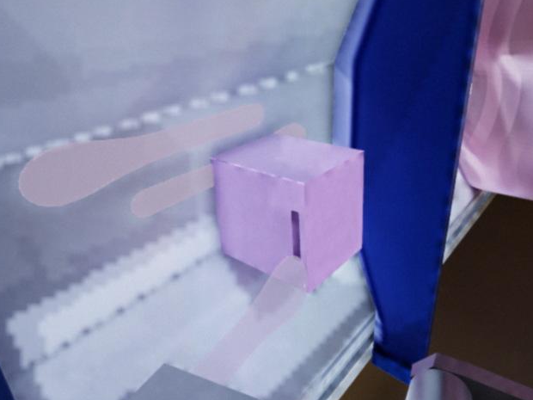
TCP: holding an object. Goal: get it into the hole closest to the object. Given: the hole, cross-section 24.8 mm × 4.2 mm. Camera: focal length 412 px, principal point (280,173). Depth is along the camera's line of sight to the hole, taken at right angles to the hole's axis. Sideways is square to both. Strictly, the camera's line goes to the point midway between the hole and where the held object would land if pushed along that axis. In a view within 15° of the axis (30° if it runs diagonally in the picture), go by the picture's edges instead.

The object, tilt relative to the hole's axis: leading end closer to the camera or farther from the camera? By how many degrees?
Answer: 16 degrees farther
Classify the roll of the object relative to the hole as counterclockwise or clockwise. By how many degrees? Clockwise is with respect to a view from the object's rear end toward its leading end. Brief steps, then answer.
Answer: Across its leading end, its midline runs from (302,259) to (307,279)
Matched to the hole, that would run from (305,259) to (304,278)
So it's rolled about 19° counterclockwise
Answer: 19 degrees counterclockwise
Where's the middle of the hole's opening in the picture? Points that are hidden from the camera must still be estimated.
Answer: (296,236)
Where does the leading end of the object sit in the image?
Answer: (304,269)
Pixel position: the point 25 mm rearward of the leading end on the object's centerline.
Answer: (280,296)
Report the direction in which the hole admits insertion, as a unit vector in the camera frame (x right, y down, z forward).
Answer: [0.65, -0.32, 0.69]
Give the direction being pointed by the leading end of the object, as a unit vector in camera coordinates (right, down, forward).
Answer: [0.43, -0.23, 0.87]
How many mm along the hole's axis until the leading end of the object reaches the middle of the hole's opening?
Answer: 0.5 mm
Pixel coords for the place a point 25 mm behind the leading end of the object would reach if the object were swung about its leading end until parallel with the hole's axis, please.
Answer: (267,298)
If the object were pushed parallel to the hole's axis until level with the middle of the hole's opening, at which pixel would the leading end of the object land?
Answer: (305,268)
